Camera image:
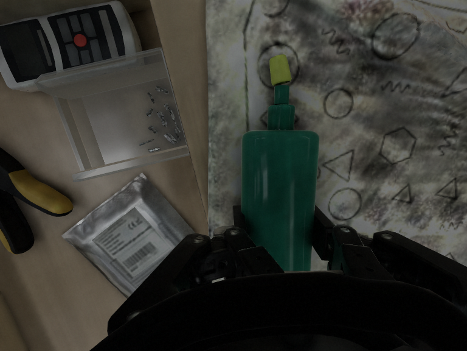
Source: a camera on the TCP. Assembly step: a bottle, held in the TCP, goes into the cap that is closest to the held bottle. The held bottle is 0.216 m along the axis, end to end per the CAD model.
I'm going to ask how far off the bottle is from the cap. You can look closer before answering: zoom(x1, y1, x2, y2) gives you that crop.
zoom(230, 40, 330, 140)
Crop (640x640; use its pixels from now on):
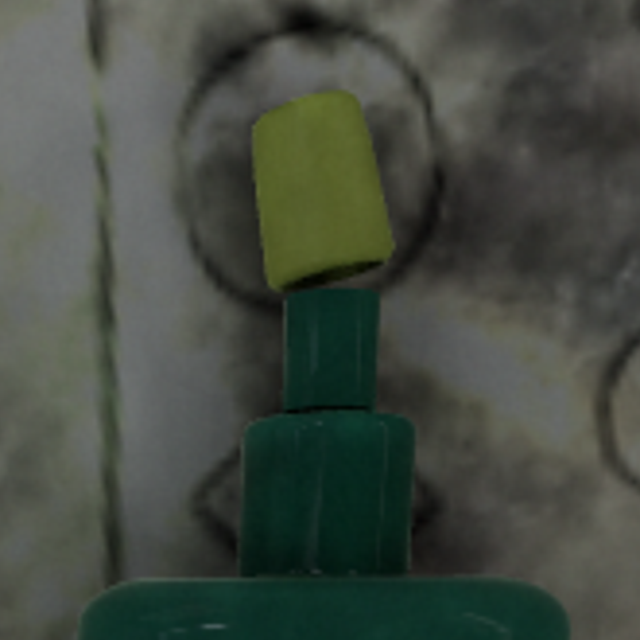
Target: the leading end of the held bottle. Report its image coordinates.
(332, 297)
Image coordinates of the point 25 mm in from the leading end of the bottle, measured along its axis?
(323, 574)
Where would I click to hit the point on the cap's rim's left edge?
(279, 289)
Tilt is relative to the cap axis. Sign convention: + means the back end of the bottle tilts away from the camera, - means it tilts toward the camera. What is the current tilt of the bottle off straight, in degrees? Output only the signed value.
-4
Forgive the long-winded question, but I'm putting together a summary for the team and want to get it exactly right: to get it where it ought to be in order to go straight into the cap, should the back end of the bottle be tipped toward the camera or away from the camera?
Away
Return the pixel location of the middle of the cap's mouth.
(331, 275)
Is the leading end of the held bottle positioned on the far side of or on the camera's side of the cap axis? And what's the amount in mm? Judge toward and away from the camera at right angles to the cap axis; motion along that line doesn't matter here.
Hard to tell from this view: somewhere between 9.0 mm to the camera's side and 4.0 mm to the far side. A closer look or another angle would help.
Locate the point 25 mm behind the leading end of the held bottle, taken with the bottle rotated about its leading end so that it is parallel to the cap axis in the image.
(377, 568)
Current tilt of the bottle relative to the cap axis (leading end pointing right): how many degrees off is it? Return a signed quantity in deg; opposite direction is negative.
12
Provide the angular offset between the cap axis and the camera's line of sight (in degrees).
83 degrees
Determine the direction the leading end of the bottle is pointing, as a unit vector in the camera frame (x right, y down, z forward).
[0.00, -0.98, -0.19]
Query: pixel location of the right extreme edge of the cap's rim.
(384, 261)
